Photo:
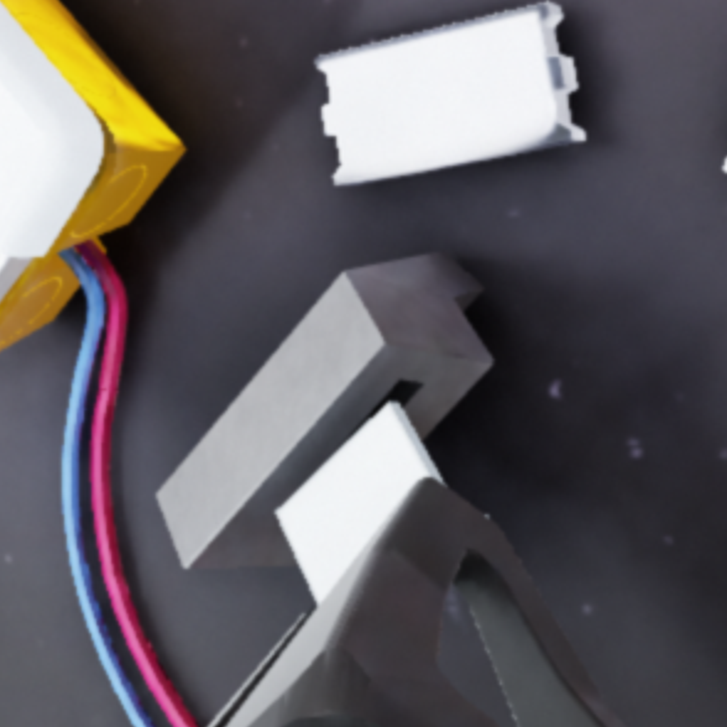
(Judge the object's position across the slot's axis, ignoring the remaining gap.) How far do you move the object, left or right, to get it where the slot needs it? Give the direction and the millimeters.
3.5 mm right
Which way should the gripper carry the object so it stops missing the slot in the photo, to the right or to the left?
It should carry it to the right.
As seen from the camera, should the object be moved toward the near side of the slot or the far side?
far
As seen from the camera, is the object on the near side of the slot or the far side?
near
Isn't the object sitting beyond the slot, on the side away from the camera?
No
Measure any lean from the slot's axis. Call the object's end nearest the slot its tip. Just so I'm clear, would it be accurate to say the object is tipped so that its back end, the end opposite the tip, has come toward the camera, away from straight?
No
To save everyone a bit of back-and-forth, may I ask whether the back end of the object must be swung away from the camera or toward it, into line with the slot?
Toward
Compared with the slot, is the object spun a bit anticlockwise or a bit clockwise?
clockwise
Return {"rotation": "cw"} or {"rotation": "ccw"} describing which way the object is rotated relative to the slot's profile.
{"rotation": "cw"}
